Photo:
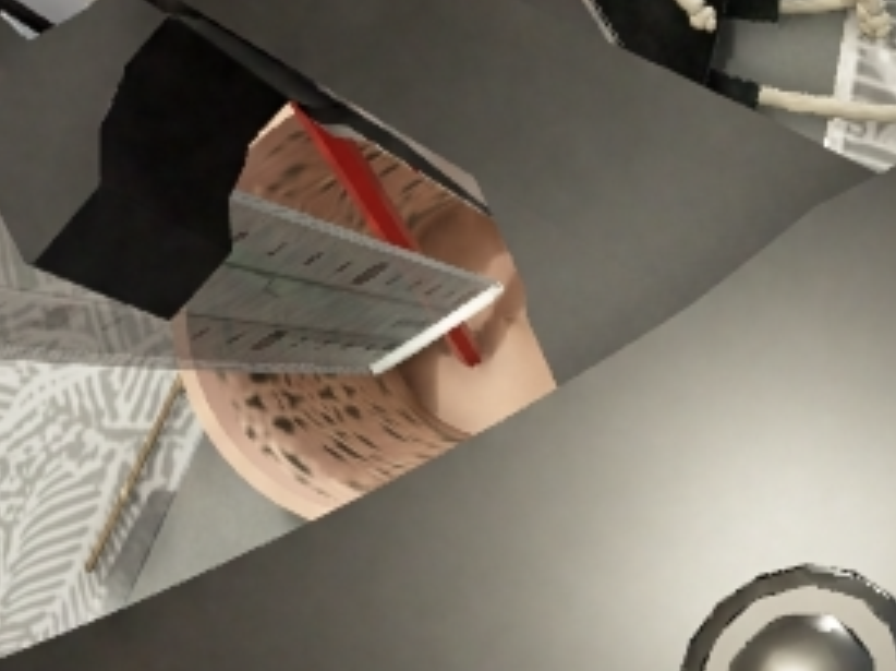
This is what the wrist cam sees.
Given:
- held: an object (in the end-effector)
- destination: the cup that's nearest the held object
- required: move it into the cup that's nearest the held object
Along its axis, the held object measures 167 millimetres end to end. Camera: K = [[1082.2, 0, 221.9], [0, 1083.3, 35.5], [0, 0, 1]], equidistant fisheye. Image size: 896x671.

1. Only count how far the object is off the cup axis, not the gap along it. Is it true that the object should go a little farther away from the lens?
Yes
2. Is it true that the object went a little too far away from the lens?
No
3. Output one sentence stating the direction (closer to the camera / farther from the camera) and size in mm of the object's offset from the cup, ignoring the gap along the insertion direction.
The object is 13.3 mm closer to the camera.
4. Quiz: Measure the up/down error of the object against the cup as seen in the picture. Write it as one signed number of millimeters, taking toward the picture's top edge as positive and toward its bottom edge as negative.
-4.7 mm
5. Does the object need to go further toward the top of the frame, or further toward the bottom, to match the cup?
Further toward the top
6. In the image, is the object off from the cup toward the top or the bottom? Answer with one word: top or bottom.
bottom
